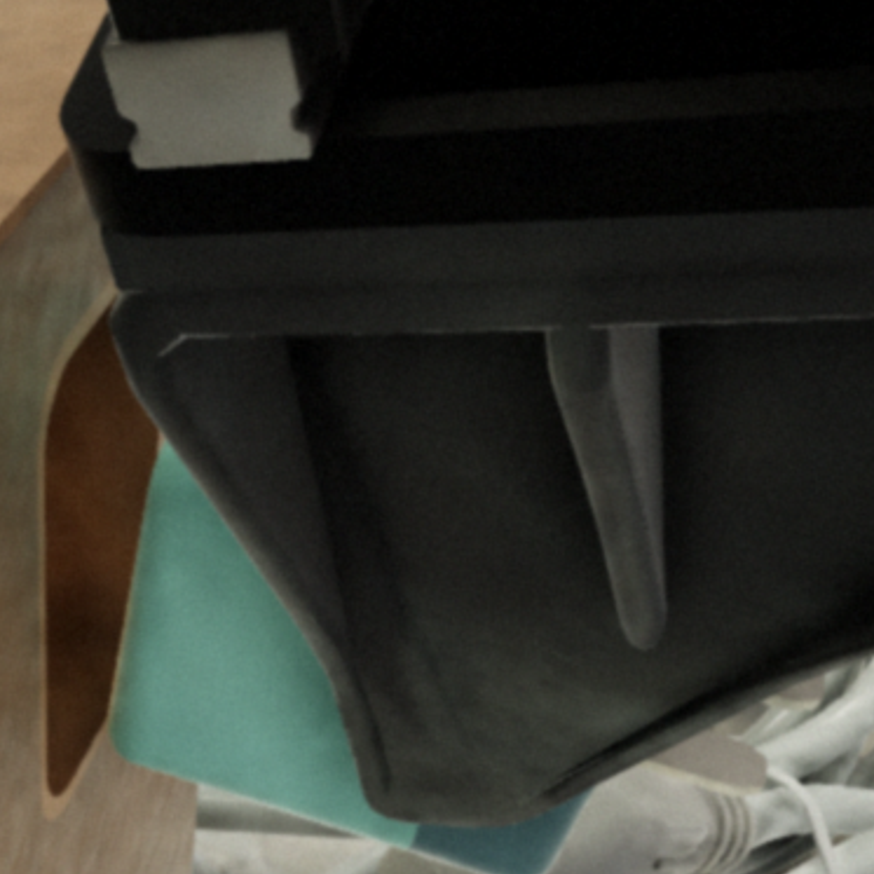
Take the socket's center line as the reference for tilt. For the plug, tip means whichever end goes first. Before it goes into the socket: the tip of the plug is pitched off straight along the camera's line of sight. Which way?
Toward the lens

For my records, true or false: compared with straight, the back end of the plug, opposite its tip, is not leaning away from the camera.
False

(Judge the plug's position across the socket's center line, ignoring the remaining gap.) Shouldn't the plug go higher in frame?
No

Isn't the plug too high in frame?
Yes

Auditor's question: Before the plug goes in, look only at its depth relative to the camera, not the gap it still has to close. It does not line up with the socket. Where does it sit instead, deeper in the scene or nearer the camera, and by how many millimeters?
Deeper in the scene, 2.7 mm

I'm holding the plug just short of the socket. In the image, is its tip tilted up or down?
Up

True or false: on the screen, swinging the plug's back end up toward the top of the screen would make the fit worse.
False
